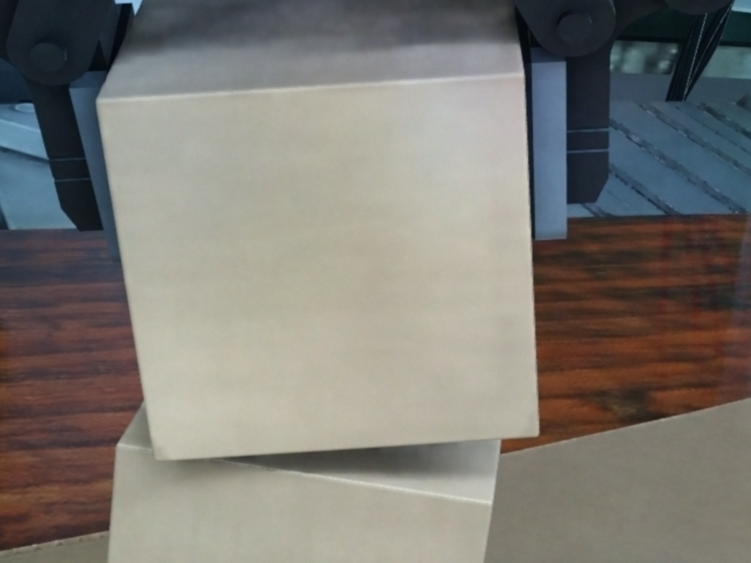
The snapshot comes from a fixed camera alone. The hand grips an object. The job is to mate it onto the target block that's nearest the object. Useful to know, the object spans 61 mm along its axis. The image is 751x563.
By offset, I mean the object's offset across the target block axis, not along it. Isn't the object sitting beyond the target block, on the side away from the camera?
No
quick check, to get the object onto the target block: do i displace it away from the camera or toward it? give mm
away from the camera, 5.2 mm
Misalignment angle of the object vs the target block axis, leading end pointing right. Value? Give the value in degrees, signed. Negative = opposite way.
11
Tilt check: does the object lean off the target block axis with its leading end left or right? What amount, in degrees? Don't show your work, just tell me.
right, 11°
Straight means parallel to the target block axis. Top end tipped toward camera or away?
toward
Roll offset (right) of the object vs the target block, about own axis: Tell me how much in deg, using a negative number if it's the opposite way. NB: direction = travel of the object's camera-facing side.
6
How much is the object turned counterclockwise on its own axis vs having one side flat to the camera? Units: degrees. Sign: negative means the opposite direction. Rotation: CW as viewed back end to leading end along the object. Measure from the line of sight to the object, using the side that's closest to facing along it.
-5
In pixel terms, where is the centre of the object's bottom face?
[353, 352]
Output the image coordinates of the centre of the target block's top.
[332, 394]
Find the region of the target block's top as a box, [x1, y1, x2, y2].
[112, 303, 514, 504]
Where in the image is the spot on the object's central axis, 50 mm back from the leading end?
[327, 79]
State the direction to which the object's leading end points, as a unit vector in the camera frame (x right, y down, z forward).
[0.05, 0.90, 0.43]
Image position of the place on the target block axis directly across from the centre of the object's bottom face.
[339, 338]
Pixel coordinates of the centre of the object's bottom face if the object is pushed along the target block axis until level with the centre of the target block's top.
[346, 409]
